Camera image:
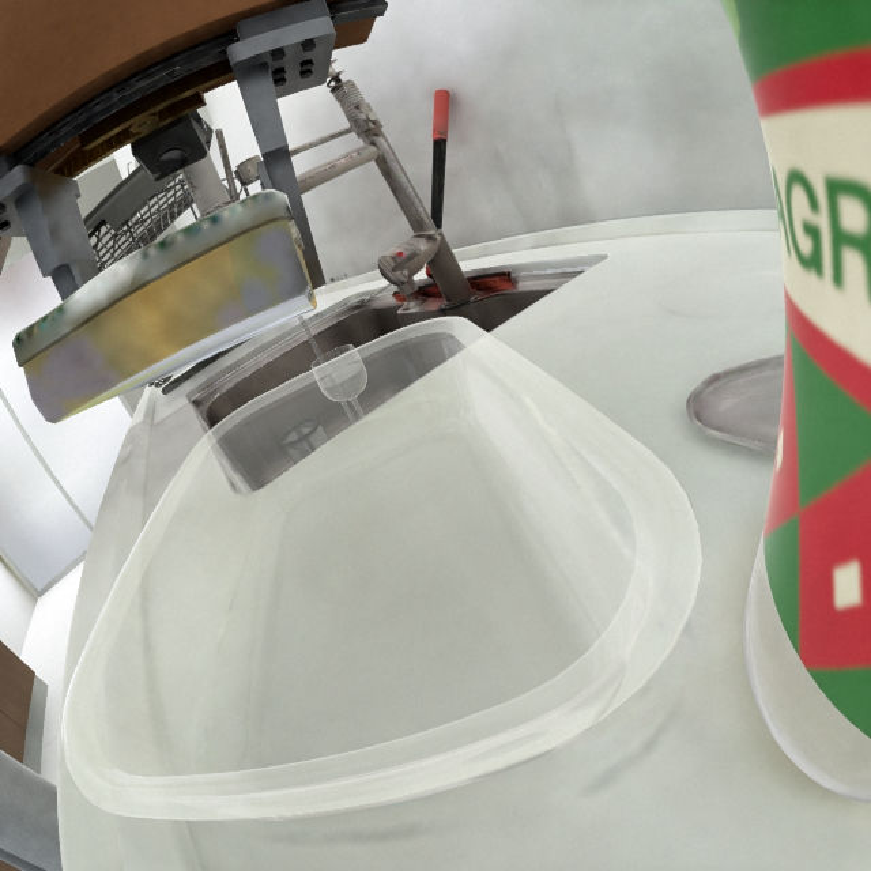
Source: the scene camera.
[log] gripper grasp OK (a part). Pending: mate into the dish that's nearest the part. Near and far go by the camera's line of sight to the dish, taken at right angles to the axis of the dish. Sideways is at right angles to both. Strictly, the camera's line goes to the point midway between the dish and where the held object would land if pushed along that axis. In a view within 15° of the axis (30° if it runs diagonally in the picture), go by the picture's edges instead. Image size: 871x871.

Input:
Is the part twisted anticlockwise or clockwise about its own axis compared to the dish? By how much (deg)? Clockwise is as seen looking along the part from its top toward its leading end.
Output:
anticlockwise, 6 deg
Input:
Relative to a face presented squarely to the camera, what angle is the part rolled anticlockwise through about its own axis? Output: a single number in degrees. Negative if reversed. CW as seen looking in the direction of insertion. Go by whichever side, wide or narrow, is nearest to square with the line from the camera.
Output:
-15
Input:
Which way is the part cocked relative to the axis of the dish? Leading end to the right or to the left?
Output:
left
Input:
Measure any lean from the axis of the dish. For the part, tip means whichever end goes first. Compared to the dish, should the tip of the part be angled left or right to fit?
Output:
Right.
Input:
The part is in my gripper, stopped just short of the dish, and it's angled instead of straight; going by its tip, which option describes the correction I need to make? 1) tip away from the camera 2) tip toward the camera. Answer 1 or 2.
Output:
1
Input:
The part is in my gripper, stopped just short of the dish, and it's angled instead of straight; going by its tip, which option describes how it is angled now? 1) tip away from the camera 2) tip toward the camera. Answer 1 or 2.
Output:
2
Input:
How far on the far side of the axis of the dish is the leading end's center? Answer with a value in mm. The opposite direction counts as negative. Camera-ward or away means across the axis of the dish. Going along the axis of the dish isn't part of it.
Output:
15.0
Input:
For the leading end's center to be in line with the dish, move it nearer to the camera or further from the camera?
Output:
nearer
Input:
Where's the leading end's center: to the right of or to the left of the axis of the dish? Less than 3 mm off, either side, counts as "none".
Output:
left
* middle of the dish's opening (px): (304, 452)
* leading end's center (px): (215, 347)
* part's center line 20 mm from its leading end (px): (191, 283)
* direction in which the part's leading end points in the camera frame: [0.32, 0.89, 0.33]
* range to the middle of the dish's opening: 11.9 cm
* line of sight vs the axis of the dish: 69 deg
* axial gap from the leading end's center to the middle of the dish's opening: 36.0 mm
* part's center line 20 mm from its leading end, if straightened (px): (183, 285)
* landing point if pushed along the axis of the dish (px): (275, 449)
